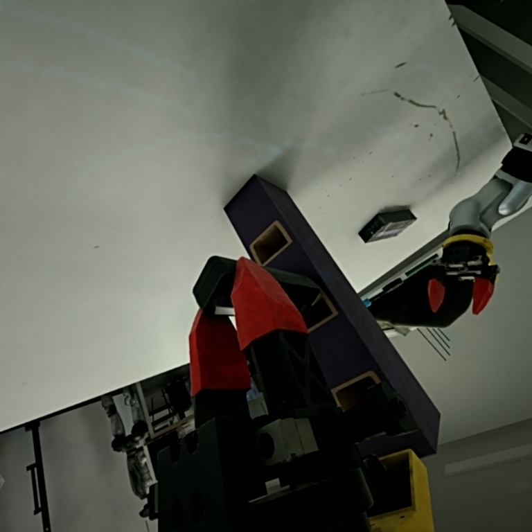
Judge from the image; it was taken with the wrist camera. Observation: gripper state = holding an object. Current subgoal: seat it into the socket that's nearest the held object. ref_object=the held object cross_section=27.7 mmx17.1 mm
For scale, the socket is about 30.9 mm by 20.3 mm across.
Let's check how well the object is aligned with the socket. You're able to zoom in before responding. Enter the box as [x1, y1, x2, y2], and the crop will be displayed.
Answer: [200, 210, 390, 400]
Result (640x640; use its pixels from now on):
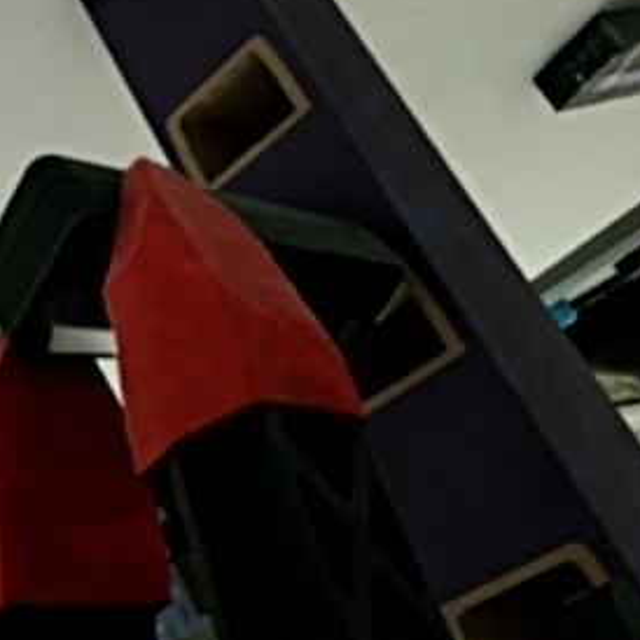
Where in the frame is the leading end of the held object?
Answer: (354, 292)
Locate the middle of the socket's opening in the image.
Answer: (367, 344)
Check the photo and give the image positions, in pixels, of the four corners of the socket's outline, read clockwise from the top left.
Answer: (295, 340), (396, 267), (447, 349), (339, 419)
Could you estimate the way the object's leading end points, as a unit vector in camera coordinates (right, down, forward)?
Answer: [0.67, 0.16, 0.72]
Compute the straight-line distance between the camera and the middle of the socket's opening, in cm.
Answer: 20.4 cm
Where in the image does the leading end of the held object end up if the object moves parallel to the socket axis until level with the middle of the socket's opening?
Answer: (363, 291)
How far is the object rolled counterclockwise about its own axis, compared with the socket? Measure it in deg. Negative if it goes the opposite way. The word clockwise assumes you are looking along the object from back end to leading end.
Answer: 19
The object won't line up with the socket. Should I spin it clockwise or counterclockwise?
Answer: Spin it 19° clockwise.
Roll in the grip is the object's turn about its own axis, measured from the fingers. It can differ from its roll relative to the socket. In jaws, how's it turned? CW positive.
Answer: -18°
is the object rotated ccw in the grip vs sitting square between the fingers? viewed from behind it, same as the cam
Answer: yes
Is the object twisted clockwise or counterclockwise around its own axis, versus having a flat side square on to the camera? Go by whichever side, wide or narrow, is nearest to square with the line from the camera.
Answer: Clockwise
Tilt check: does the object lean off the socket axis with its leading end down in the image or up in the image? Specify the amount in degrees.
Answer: 7° down
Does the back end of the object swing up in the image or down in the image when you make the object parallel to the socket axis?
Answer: Down
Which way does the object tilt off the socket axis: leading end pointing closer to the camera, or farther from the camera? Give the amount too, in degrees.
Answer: 6° closer
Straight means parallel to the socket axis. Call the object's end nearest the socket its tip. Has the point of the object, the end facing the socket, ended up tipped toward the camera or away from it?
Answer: Toward the camera
